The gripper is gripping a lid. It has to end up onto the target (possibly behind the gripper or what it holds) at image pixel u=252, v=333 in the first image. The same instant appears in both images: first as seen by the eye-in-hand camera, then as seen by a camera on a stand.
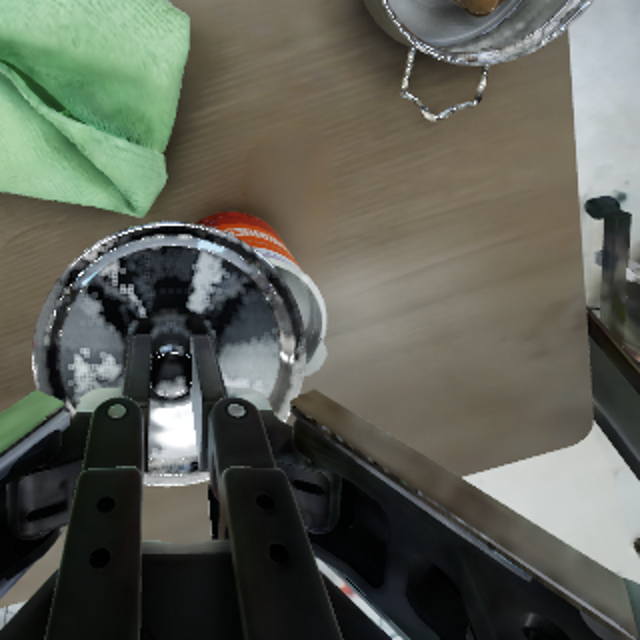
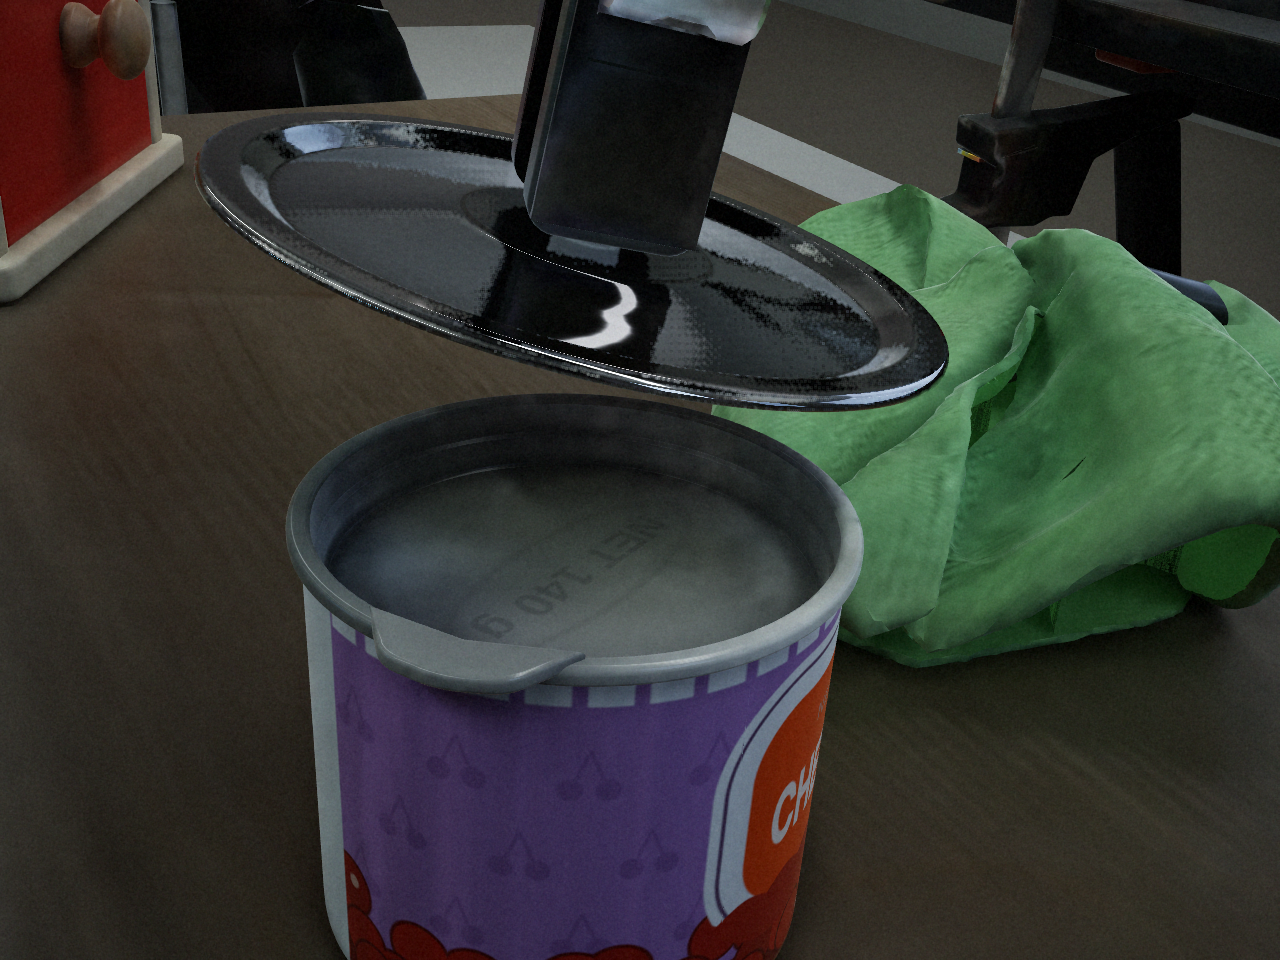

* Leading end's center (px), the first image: (171, 354)
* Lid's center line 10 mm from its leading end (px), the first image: (171, 369)
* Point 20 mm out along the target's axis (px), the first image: (263, 367)
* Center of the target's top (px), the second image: (570, 509)
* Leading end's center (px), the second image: (583, 252)
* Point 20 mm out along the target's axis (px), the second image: (577, 347)
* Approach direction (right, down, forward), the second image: [-0.06, 0.89, 0.46]
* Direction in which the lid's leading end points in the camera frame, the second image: [-0.26, 0.88, 0.40]
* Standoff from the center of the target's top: 19 mm
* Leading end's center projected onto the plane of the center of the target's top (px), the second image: (577, 388)
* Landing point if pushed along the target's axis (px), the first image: (170, 321)
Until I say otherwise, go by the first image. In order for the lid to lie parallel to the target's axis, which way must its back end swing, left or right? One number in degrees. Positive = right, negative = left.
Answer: -2.1
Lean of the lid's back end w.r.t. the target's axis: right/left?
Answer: Right
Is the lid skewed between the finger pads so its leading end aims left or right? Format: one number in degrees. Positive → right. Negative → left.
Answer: 0.7
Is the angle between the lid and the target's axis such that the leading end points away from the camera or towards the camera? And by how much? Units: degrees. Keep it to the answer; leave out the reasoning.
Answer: Away, 11.9 deg
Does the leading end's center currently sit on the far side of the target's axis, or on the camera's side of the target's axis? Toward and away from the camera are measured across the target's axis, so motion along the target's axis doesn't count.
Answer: Camera's side
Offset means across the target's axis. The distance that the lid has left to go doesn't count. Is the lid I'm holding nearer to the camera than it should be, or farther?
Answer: It's nearer than it should be.
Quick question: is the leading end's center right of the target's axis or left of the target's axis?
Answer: Left
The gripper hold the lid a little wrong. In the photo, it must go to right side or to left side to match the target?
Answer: Right side
